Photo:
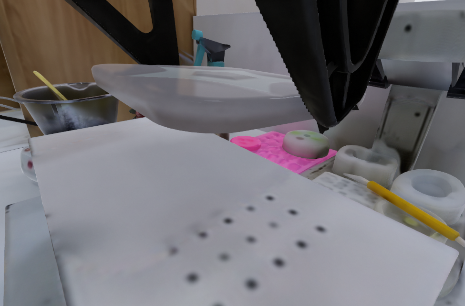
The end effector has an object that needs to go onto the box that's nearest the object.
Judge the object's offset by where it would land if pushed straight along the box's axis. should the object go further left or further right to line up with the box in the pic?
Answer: further left

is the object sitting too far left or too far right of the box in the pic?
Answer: too far right

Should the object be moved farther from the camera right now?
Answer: No

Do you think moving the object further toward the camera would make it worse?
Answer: No

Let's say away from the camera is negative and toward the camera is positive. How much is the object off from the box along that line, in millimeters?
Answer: -7.3 mm

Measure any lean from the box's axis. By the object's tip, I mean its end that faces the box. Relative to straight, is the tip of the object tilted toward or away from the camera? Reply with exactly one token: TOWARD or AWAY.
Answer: TOWARD

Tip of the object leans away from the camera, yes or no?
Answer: No

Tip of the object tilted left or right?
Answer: Left

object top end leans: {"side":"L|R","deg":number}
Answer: {"side":"R","deg":3}
